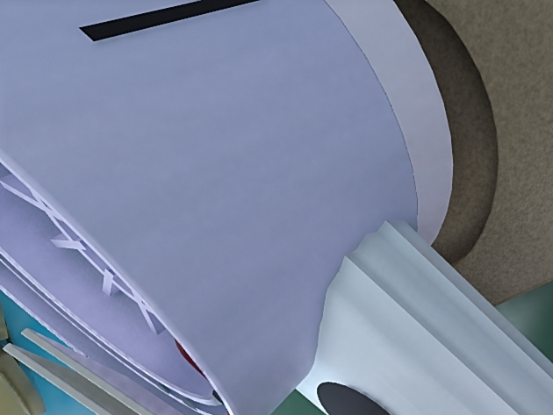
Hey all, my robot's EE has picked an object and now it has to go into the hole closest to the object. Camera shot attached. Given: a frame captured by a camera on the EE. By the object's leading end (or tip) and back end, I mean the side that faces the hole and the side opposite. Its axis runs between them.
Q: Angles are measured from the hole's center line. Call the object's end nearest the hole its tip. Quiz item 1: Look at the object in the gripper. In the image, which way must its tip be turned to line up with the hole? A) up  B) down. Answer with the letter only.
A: B
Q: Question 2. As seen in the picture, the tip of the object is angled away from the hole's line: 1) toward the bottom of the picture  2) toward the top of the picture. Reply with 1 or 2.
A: 2
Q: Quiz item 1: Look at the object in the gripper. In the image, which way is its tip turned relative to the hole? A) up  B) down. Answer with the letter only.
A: A
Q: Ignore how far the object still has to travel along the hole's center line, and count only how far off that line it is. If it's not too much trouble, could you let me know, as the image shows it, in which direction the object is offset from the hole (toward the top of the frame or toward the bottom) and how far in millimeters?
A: Toward the top of the frame, 7 mm
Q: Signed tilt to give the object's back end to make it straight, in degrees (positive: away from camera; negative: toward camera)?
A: -12°
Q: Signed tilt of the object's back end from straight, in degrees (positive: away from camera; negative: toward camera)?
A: +12°
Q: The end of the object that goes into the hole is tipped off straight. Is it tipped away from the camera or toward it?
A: toward
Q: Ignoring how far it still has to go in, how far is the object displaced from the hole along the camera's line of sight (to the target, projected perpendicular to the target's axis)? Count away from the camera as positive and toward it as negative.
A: -2 mm
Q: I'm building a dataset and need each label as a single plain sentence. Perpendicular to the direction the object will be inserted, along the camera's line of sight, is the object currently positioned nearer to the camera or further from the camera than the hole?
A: It is positioned nearer to the camera.
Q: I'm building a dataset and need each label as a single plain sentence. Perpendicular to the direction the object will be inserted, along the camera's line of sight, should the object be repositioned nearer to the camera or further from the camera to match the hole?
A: It should be repositioned further from the camera.
